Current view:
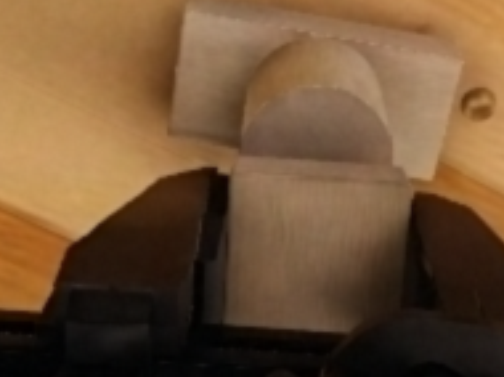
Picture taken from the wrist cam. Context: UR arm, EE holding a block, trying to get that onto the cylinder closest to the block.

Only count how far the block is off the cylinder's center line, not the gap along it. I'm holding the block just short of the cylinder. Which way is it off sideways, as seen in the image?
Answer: Left.
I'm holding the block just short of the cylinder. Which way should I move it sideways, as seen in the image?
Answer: Right.
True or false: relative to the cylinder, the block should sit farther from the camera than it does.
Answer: False
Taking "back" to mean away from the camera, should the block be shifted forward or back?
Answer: forward
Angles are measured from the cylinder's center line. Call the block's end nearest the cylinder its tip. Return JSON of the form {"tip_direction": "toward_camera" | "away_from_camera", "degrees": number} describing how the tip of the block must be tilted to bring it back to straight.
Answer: {"tip_direction": "toward_camera", "degrees": 14}
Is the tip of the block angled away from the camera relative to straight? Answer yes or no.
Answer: yes
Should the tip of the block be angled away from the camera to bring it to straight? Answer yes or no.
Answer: no
